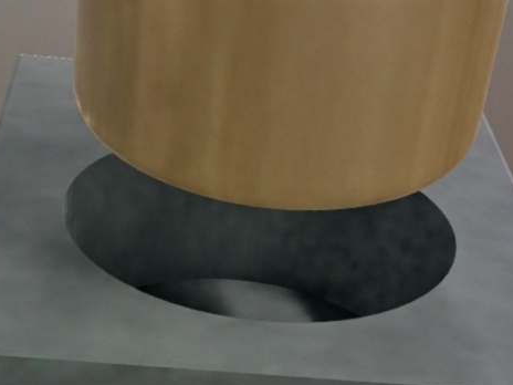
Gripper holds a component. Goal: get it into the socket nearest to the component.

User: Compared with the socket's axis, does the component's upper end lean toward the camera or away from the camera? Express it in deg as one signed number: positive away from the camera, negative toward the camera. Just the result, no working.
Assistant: -6.4
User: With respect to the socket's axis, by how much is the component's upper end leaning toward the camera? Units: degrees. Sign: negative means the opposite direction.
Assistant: +6.4
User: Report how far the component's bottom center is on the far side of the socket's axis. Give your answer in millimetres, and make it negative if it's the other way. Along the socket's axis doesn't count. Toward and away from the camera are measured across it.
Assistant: -4
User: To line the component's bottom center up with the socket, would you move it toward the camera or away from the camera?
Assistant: Away
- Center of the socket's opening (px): (259, 217)
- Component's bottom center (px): (273, 104)
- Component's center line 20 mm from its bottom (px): (284, 13)
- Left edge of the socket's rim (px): (64, 193)
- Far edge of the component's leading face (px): (284, 17)
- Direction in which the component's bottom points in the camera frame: [-0.07, 0.81, 0.59]
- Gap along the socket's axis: 28 mm
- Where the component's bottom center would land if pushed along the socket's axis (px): (258, 225)
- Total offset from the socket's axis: 4 mm
